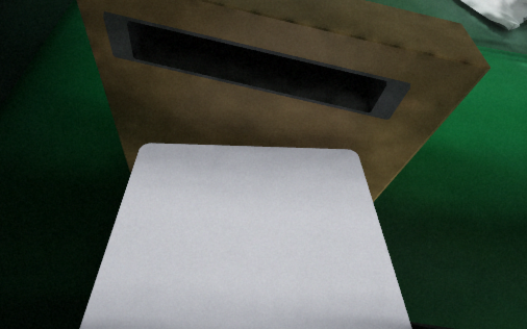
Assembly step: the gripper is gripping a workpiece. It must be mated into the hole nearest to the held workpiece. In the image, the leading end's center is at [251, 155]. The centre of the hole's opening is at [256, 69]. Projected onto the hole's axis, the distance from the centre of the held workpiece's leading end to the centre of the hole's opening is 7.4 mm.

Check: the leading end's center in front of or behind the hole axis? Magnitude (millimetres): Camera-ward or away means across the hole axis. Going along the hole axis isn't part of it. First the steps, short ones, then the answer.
Leading end at [251, 155], hole at [256, 69]
Gap along the axis ≈ 7.4 mm
Pushed straight in, it lands at [254, 139]
Its miss has a component of 66.5 px away from the viewer
Scale that way ≈ 2.56 px/mm
Offset = 66.5 / 2.56 = 26.0 mm
Answer: 26.0 mm behind

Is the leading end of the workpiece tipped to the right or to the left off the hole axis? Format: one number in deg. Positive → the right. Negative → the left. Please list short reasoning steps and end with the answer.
Leading end at [251, 155]
30 mm back along its center line: [250, 243]
If it were straight, that would be at [230, 240]
The difference has a component of 20.0 px to the right
At about 3.89 px/mm, that's 20.0 / 3.89 = 5.1 mm
Its tail end leans asin(5.1 / 30) = 10° that way, so its leading end points to the left
Answer: -10

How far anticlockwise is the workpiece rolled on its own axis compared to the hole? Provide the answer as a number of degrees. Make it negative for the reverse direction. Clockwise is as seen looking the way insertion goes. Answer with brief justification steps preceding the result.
Across its leading end, its midline runs from [146, 152] to [350, 158]
Matched to the hole, that would run from [144, 145] to [347, 163]
So it's rolled about 5° anticlockwise
Answer: 5
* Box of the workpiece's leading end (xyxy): [143, 141, 355, 167]
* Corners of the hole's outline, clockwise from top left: [126, 20], [388, 81], [370, 113], [133, 58]
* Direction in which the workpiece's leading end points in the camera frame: [-0.02, -0.77, 0.63]
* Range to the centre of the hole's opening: 8.2 cm
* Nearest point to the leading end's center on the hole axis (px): [251, 85]
